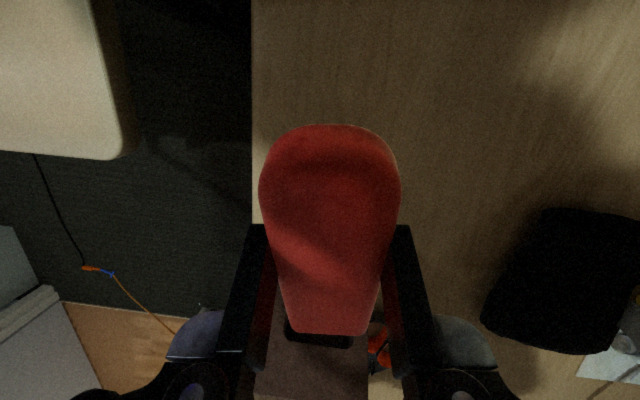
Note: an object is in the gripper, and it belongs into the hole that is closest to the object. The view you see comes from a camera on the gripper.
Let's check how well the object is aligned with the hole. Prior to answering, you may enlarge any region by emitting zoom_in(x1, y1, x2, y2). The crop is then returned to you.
zoom_in(190, 60, 530, 400)
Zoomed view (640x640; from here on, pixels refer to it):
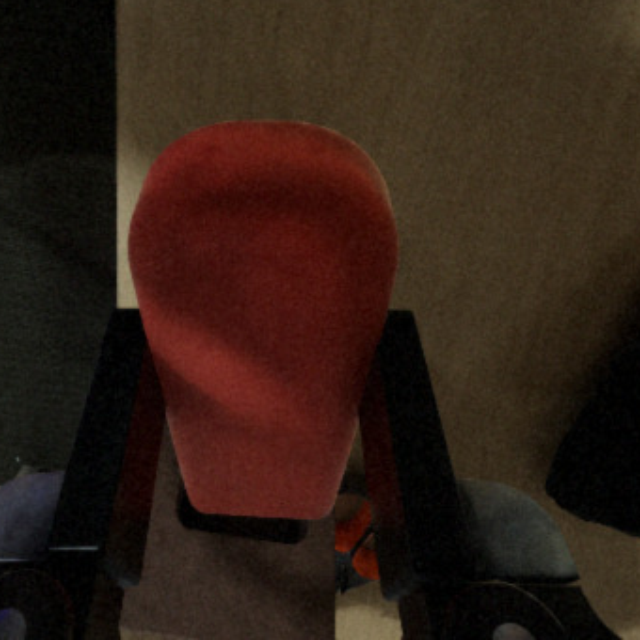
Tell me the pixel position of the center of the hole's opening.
(244,495)
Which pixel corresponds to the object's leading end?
(261,479)
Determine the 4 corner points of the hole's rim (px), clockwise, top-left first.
(186,449), (311,467), (308,547), (171,526)
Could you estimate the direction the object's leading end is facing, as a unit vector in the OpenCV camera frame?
[0.02, 0.69, 0.72]
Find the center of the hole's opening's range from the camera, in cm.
18.6 cm
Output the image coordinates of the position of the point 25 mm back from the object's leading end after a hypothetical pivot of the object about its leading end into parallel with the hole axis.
(270,455)
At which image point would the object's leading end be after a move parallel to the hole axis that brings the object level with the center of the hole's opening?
(251,503)
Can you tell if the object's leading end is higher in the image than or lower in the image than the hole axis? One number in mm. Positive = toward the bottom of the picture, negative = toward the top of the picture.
2.5
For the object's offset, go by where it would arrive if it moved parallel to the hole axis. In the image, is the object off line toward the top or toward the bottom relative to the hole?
Toward the bottom
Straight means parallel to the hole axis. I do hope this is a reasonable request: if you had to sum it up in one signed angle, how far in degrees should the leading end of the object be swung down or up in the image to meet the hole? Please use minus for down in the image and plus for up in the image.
+6°
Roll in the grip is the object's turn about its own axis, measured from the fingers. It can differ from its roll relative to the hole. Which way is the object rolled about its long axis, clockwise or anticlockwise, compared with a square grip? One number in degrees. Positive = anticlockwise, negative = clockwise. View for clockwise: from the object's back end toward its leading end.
-1
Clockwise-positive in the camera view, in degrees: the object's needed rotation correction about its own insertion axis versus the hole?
4°
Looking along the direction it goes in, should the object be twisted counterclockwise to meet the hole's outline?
No.
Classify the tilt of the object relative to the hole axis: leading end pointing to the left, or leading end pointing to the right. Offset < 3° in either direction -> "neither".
right
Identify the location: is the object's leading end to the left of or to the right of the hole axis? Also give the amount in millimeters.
right, 2.7 mm
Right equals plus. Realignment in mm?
-2.7 mm
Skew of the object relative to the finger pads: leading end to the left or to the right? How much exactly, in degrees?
0°
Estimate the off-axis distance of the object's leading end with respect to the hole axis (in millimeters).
3.7 mm
